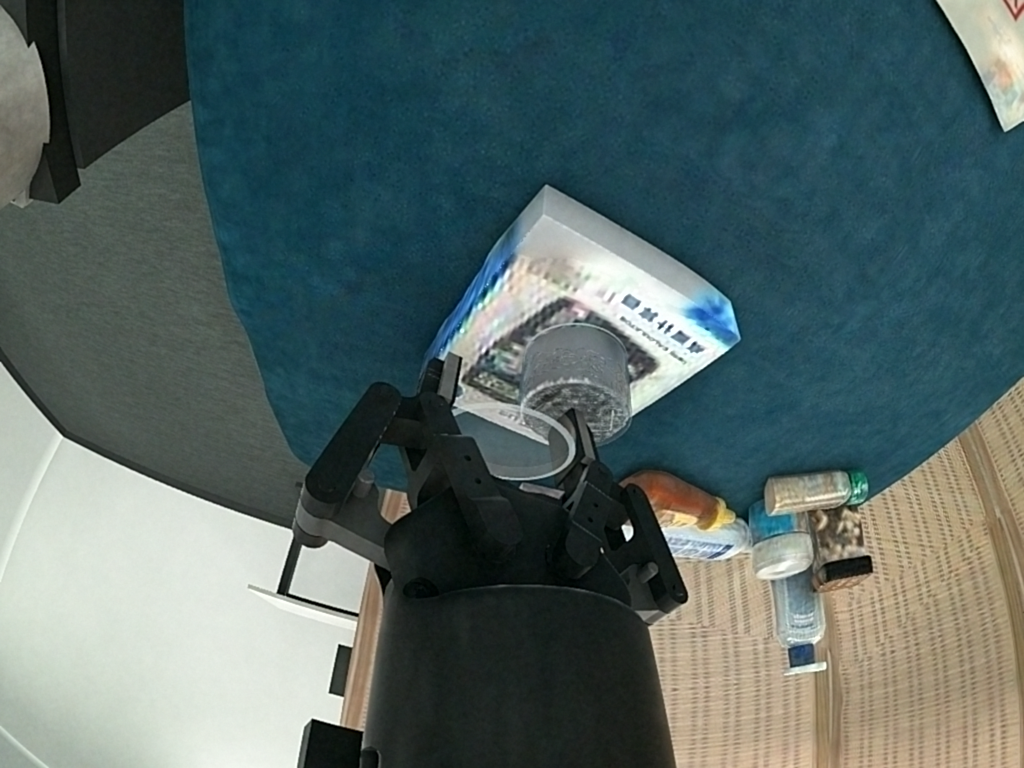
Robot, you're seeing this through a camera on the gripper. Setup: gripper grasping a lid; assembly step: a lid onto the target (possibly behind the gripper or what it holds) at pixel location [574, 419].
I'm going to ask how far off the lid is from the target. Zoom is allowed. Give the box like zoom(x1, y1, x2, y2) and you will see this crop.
zoom(300, 230, 710, 640)
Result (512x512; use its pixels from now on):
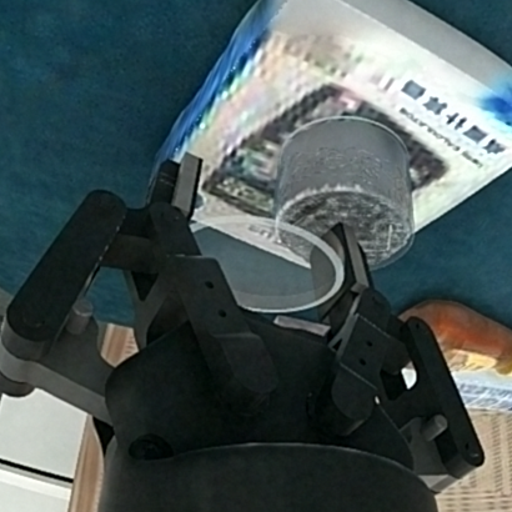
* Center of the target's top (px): (342,237)
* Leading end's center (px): (258,254)
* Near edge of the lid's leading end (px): (256,199)
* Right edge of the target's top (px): (413,241)
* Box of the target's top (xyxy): [270, 190, 414, 274]
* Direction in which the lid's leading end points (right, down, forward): [0.14, -0.76, 0.63]
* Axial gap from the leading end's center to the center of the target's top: 23 mm
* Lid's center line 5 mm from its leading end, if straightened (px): (256,266)
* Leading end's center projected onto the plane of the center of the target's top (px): (265,201)

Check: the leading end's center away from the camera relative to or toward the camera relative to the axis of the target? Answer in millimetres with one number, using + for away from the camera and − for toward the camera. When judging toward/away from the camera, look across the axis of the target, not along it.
-19

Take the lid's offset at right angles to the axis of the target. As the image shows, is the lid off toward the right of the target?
No

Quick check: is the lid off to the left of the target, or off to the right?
It's off to the left.
